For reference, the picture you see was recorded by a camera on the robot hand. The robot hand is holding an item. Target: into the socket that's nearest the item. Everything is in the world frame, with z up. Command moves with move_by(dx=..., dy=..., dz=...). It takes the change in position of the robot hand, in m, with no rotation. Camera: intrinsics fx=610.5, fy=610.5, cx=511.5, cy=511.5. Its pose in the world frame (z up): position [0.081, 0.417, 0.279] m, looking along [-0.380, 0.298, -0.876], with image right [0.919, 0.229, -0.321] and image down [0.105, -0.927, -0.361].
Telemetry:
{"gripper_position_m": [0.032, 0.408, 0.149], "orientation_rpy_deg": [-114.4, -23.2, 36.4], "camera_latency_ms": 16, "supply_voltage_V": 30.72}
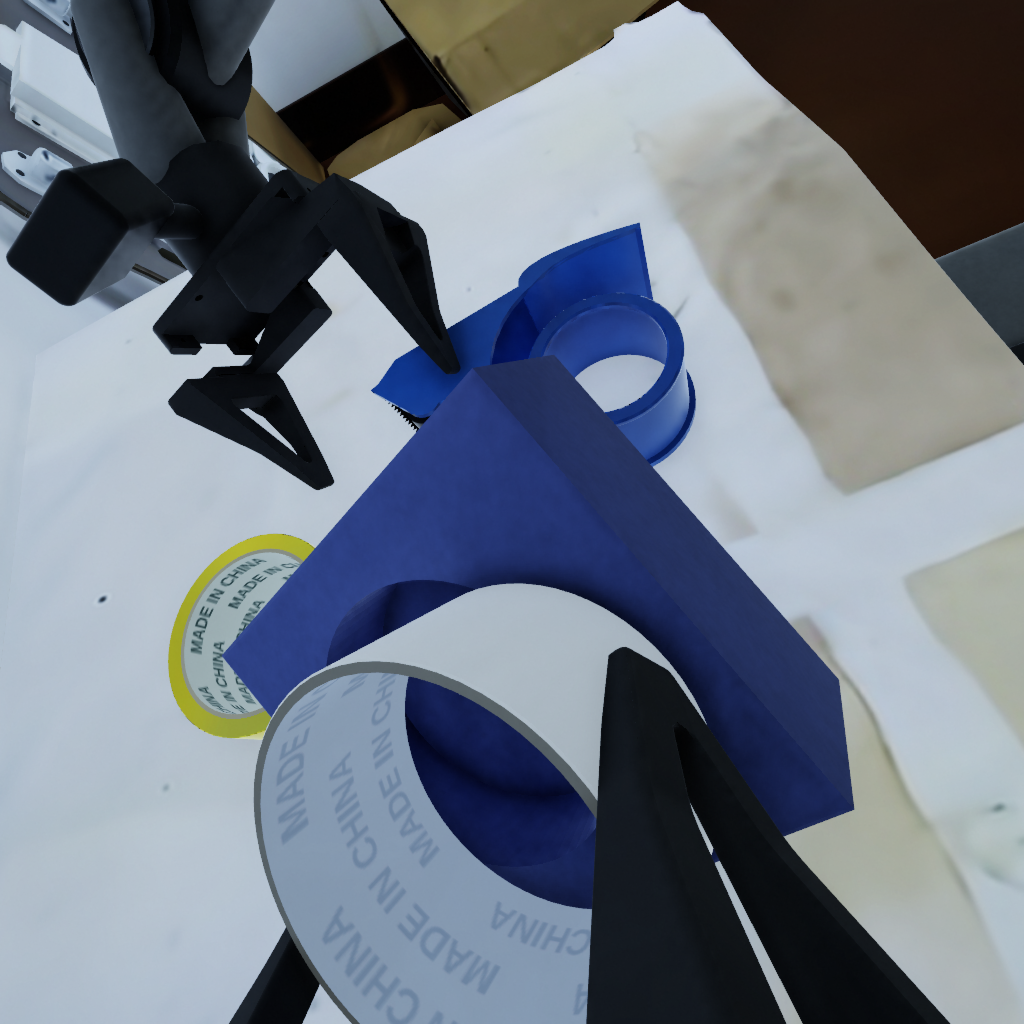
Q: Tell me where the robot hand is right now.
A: [0.032, 0.408, 0.149]

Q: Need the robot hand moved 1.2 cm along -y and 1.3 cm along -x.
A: move_by(dx=-0.013, dy=-0.012, dz=0.000)
